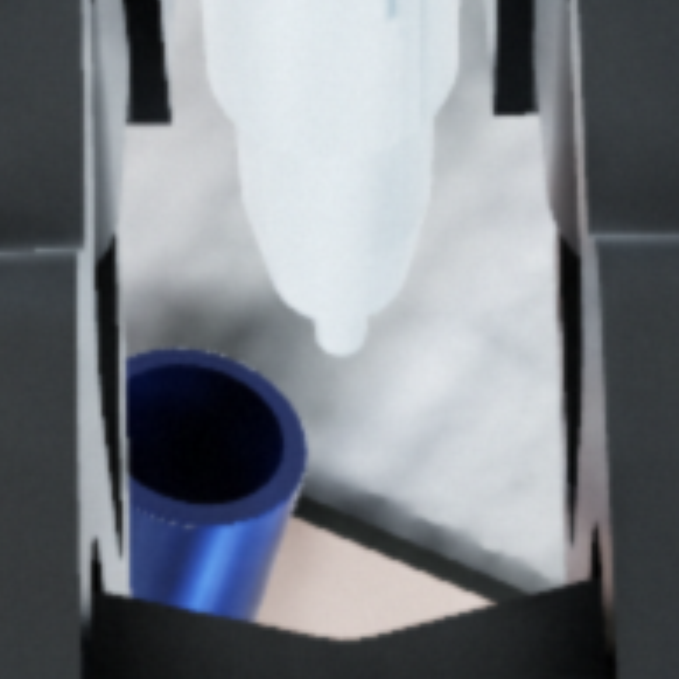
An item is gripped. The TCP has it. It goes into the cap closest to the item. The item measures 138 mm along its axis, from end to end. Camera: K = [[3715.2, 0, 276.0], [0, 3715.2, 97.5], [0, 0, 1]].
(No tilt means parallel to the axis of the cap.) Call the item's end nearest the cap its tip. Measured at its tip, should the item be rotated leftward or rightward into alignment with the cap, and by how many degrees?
Leftward, 11°

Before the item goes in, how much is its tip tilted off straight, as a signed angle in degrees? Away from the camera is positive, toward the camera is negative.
+11°

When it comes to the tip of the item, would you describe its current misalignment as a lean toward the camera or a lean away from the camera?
Away

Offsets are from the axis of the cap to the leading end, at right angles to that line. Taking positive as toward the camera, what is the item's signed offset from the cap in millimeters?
+2.2 mm

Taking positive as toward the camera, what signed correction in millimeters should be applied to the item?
-2.2 mm

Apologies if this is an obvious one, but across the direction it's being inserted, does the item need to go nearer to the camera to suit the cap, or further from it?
further

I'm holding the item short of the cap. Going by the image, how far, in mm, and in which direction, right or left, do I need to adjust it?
7.0 mm, left

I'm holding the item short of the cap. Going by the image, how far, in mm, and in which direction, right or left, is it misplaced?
7.0 mm, right

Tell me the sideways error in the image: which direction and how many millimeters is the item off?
Right, 7.0 mm
